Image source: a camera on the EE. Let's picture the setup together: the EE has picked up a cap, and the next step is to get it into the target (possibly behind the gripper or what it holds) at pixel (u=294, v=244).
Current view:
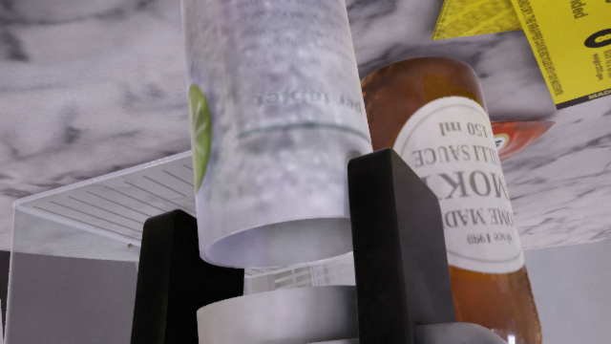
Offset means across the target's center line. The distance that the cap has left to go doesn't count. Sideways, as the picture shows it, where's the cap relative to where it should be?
Too far left
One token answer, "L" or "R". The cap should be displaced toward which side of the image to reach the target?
R
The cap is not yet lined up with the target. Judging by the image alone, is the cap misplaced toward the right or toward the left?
Toward the left
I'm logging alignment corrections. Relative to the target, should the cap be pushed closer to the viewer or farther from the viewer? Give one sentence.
It should be pushed closer to the viewer.
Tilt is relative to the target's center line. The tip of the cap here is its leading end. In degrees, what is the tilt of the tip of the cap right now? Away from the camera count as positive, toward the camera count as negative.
-2°
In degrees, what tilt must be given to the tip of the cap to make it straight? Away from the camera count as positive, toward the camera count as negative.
+2°
